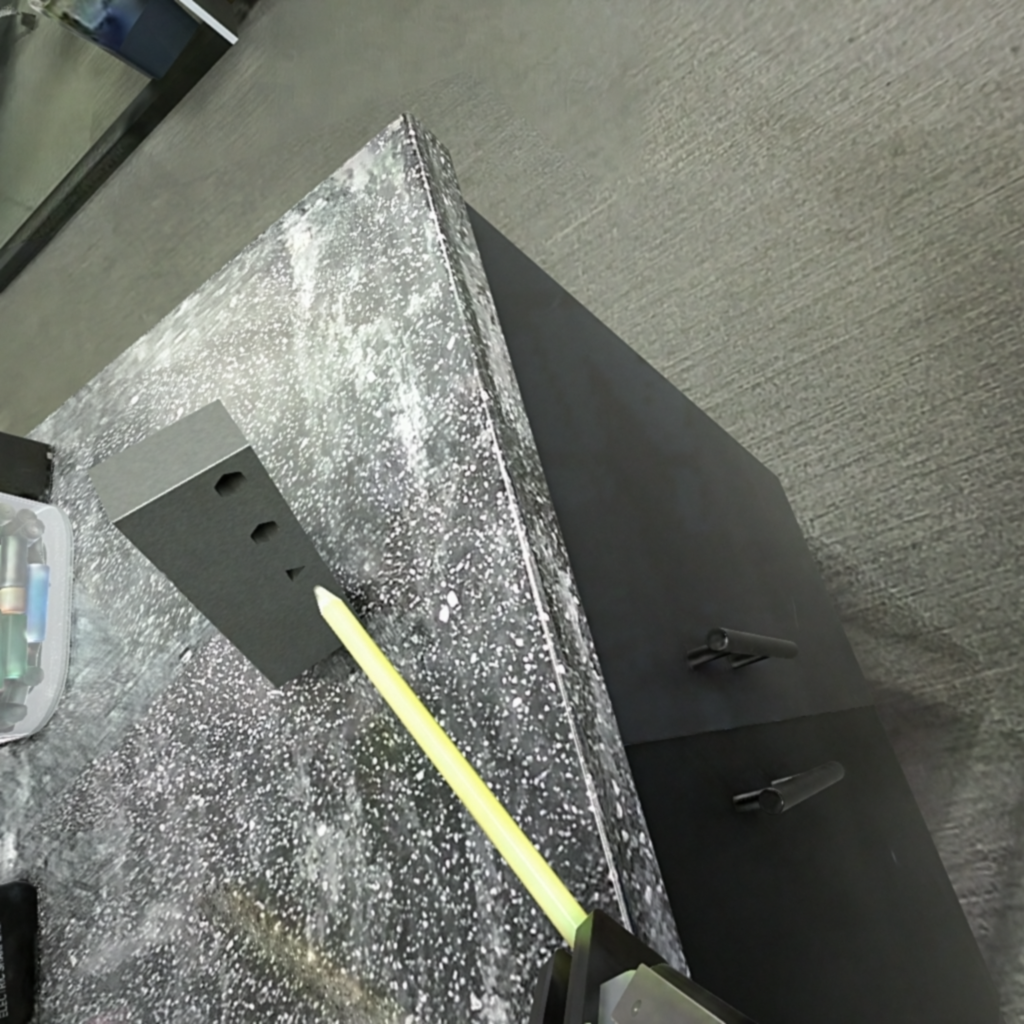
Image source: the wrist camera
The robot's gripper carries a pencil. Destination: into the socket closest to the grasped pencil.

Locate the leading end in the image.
(316, 587)
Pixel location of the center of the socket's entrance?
(265, 532)
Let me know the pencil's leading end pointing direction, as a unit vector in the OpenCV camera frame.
[-0.62, -0.59, 0.52]
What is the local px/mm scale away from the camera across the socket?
2.0
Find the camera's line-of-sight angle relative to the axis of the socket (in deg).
48
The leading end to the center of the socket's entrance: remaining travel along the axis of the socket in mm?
30 mm
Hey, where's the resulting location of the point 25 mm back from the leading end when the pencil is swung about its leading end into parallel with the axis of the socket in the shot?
(352, 642)
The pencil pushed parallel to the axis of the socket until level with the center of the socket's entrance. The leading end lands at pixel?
(278, 528)
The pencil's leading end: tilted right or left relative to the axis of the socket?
left
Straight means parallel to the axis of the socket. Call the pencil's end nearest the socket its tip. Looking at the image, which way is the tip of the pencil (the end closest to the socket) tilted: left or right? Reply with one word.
left
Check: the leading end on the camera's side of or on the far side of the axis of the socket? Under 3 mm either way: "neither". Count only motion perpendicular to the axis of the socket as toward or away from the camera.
neither
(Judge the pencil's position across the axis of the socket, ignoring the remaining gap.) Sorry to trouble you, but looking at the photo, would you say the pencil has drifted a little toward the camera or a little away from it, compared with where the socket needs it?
away
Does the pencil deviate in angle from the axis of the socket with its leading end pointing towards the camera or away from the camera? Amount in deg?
1 degree away
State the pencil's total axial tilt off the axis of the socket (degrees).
4
